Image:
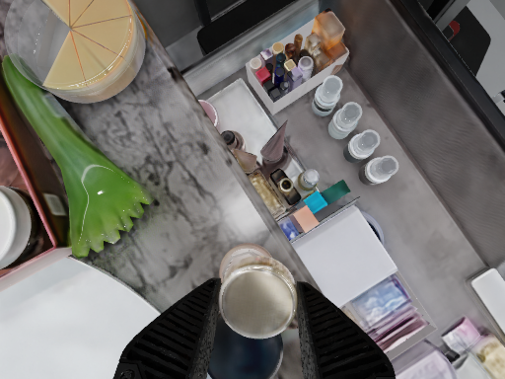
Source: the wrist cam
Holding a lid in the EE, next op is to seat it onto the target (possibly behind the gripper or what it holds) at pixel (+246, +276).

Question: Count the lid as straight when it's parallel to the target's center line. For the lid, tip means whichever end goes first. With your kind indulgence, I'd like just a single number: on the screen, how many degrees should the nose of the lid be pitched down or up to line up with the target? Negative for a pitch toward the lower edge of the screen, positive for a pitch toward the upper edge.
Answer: -15.9°

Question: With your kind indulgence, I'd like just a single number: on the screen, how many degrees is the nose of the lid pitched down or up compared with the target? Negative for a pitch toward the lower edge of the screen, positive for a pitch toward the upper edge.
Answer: +15.9°

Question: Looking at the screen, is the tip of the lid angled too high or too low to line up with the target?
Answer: Too high

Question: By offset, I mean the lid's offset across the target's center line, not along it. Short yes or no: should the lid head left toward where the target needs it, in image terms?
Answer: Yes
